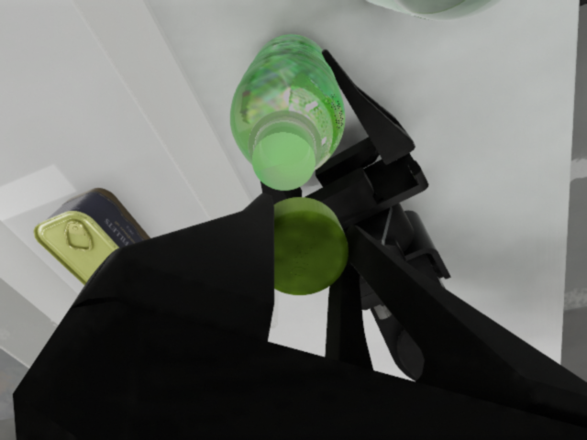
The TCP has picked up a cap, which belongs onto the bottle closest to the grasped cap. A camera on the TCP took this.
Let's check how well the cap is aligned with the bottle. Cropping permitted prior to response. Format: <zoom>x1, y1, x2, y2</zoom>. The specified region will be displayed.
<zoom>210, 90, 420, 300</zoom>
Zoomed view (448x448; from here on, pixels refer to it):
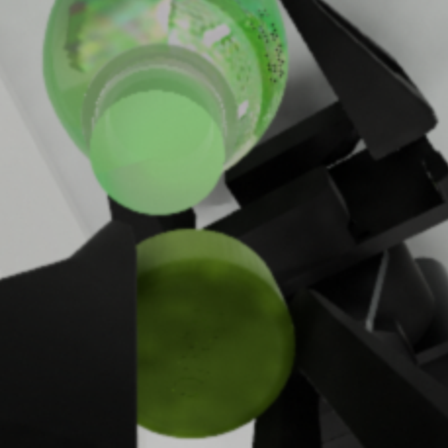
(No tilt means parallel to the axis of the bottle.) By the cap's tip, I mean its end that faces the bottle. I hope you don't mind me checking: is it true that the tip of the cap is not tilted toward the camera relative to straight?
Yes
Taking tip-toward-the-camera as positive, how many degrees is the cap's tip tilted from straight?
-13 degrees
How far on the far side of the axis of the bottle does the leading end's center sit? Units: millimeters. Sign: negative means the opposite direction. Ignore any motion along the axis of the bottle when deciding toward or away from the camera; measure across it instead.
+12.6
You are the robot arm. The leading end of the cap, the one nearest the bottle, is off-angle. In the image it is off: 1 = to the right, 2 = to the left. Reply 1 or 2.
2
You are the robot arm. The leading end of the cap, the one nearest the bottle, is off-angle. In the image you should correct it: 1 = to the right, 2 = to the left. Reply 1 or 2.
1
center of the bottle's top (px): x=156, y=156
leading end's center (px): x=188, y=317
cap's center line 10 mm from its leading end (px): x=194, y=345
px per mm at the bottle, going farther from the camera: 4.8
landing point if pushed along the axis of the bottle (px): x=190, y=216
